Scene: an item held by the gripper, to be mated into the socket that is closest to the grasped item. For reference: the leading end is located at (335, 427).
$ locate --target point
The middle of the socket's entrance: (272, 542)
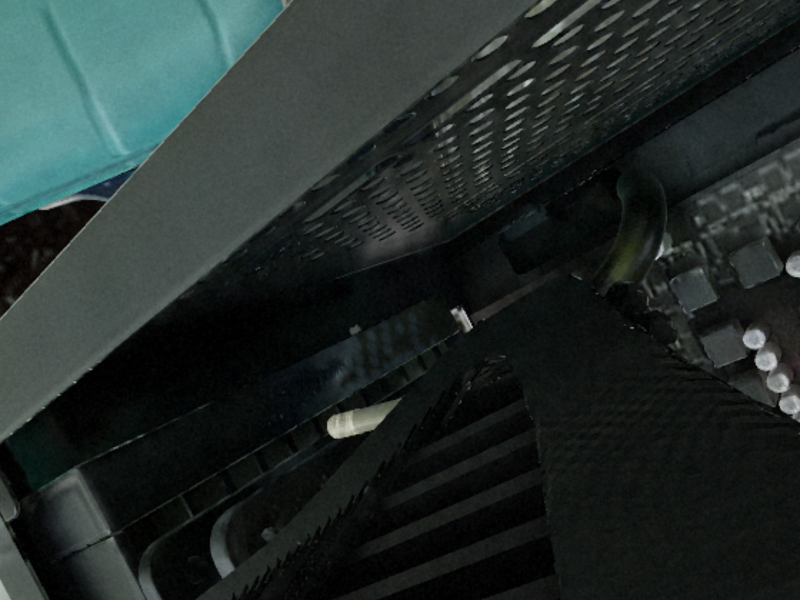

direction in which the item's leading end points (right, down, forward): [-0.61, 0.23, 0.75]
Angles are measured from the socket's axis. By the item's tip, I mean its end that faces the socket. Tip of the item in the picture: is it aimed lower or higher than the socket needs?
higher
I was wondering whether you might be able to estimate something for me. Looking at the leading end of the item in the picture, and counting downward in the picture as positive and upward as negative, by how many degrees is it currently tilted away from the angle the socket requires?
-7.7°
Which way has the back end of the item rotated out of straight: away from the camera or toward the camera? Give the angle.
Toward the camera, 12.4°
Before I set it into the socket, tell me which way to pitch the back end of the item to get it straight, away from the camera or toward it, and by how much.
Away from the camera by 12.4°
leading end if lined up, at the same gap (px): (321, 524)
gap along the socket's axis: 11 mm
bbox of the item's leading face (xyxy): [325, 415, 345, 438]
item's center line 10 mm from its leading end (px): (374, 417)
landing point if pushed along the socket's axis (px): (289, 449)
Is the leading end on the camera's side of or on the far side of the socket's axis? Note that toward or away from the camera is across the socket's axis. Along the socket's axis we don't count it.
far side
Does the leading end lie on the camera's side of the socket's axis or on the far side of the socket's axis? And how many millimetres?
far side, 9 mm
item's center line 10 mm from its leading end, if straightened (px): (382, 404)
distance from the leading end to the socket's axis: 15 mm
